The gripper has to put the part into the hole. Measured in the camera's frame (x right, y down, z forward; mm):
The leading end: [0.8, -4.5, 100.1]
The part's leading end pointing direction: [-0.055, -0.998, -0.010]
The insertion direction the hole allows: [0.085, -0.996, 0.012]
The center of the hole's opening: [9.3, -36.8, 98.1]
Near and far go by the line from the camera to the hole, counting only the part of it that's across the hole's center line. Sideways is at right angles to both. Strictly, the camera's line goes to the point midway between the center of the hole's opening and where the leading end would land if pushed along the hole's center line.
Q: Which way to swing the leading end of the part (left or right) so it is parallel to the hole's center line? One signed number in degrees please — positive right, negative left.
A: 8
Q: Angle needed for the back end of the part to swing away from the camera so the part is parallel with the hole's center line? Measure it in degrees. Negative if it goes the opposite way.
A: -2
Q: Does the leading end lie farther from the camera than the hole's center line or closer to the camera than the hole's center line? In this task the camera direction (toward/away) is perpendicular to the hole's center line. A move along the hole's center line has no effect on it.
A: Farther
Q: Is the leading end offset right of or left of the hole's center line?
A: Left
